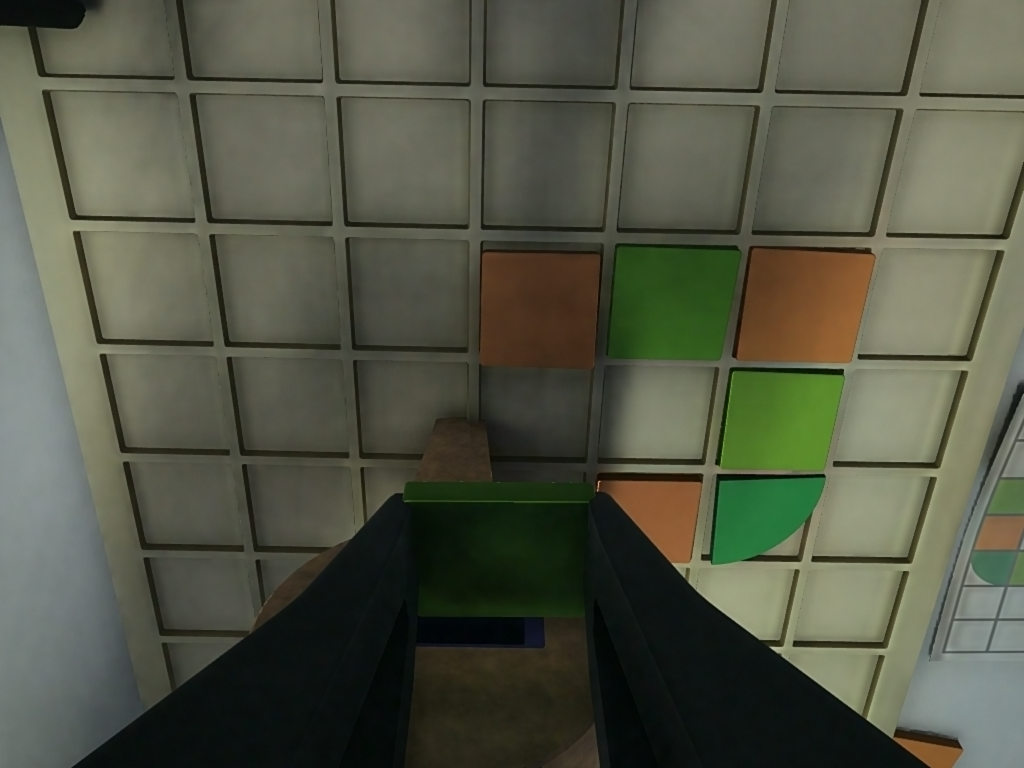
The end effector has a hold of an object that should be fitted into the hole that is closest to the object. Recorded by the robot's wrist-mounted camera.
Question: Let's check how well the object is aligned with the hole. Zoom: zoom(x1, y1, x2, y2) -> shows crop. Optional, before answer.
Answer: zoom(200, 208, 760, 768)
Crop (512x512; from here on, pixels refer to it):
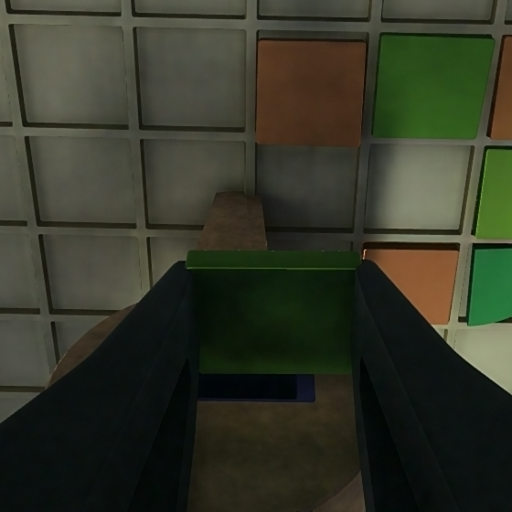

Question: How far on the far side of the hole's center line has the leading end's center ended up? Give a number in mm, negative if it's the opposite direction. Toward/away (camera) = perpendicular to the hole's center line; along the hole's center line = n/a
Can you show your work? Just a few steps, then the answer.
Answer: Leading end at (275, 365), hole at (215, 384)
Gap along the axis ≈ 8.1 mm
Pushed straight in, it lands at (274, 401)
Its miss has a component of 17.9 px toward the camera
Scale that way ≈ 4.08 px/mm
Offset = 17.9 / 4.08 = 4.4 mm
Answer: -4.4

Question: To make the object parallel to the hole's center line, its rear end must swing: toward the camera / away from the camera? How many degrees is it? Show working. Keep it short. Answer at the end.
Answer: Leading end at (275, 365)
20 mm back along its center line: (276, 286)
If it were straight, that would be at (277, 266)
The difference has a component of 17.3 px toward the camera
At about 3.76 px/mm, that's 17.3 / 3.76 = 4.6 mm
Its rear end leans asin(4.6 / 20) = 13° that way, so its leading end points away from the camera
Answer: Away, 13°

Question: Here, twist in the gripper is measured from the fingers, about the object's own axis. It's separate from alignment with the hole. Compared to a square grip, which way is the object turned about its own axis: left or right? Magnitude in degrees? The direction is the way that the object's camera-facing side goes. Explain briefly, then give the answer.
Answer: Across its leading end, its midline runs from (198, 364) to (352, 365)
Square in the fingers, that would run from (198, 365) to (352, 365)
So it's rolled about 0°
Answer: 0°

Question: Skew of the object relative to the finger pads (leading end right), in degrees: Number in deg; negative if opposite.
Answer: -1

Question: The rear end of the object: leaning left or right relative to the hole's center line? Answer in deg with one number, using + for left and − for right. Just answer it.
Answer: 1

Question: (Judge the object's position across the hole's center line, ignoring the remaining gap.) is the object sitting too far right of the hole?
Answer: yes

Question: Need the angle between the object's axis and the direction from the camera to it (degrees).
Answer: 35°

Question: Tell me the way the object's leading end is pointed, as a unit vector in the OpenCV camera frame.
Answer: [-0.02, 0.77, 0.64]

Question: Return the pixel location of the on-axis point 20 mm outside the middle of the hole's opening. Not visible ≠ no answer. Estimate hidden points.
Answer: (213, 293)

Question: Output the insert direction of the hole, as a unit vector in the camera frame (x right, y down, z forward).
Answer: [-0.02, 0.90, 0.44]
